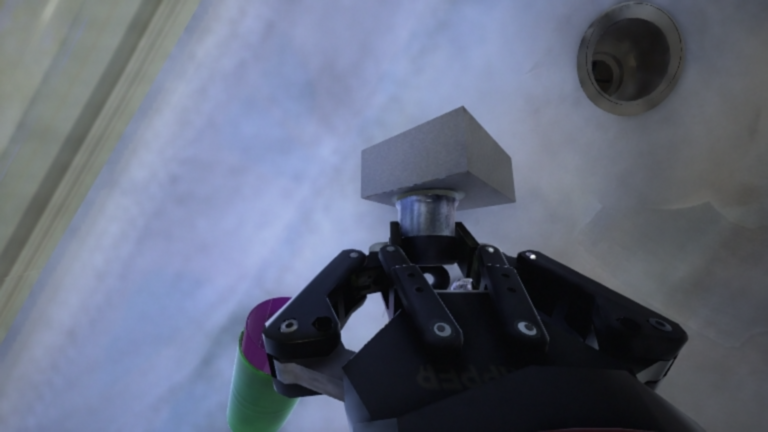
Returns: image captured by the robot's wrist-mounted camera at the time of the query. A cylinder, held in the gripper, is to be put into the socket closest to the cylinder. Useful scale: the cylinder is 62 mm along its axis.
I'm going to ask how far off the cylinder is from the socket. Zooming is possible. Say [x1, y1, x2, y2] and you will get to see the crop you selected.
[350, 120, 520, 290]
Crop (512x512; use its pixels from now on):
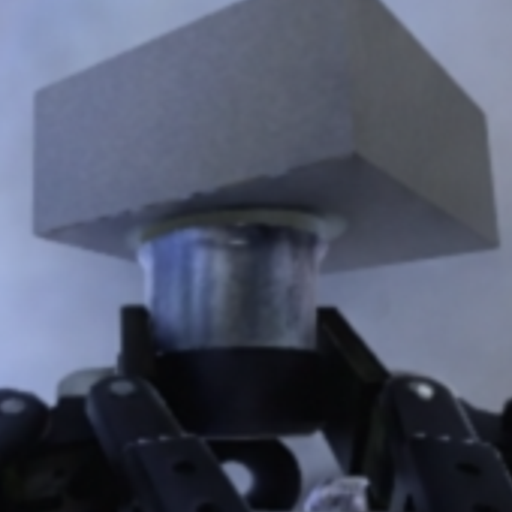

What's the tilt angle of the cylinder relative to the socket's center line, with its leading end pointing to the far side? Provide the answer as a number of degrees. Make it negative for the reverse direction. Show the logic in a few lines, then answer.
If it were straight, the cylinder would be seen about 77° from end-on
It's seen about 73° from end-on
Its rear end leans 77 - 73 = 4° to the near side, so its leading end points to the far side
Answer: +4

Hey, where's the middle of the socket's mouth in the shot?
(231, 235)

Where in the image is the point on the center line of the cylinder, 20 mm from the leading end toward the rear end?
(231, 338)

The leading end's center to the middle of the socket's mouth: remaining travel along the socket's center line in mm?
5.4 mm

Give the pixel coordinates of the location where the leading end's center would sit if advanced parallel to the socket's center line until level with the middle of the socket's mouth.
(229, 229)

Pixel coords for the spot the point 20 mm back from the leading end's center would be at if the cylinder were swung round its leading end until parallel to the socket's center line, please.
(233, 339)

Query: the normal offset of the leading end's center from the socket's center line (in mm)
6.1
